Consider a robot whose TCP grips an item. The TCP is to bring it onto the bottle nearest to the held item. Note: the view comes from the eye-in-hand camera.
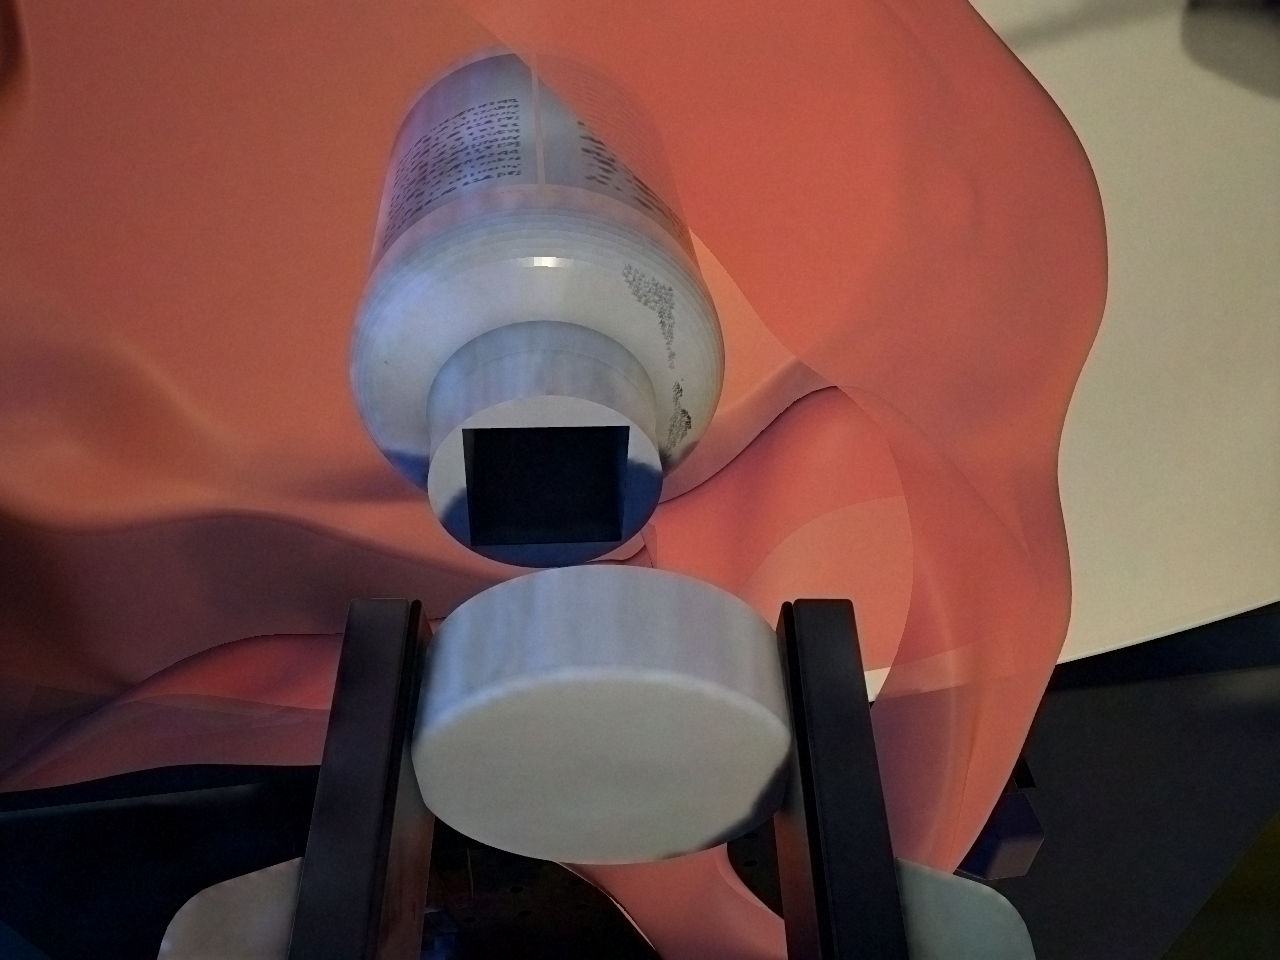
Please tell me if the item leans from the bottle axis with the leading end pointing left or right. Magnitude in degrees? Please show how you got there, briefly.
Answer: Leading end at (606,680)
10 mm back along its center line: (605,763)
If it were straight, that would be at (613,761)
The difference has a component of 8.4 px left
At about 9.78 px/mm, that's 8.4 / 9.78 = 0.9 mm
Its tail end leans asin(0.9 / 10) = 5° that way, so its leading end points right
=> 5° right
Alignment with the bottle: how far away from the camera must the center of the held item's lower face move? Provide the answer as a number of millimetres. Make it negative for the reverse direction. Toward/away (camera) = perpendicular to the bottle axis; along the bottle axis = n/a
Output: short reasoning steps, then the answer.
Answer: Leading end at (606,680), bottle at (546,489)
Gap along the axis ≈ 31.3 mm
Pushed straight on, it lands at (589,487)
Its miss has a component of 0.8 px farther from the camera
Scale that way ≈ 5.51 px/mm
Offset = 0.8 / 5.51 = 0.1 mm
=> -0.1
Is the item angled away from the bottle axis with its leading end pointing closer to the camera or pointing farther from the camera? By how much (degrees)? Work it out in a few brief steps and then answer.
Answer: If it were straight, the item would be seen about 54° from end-on
It's seen about 57° from end-on
Its tail end leans 57 - 54 = 3° farther from the camera, so its leading end points closer to the camera
=> 3° closer
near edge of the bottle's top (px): (538,395)
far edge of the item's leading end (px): (609,769)
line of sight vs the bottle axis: 43°
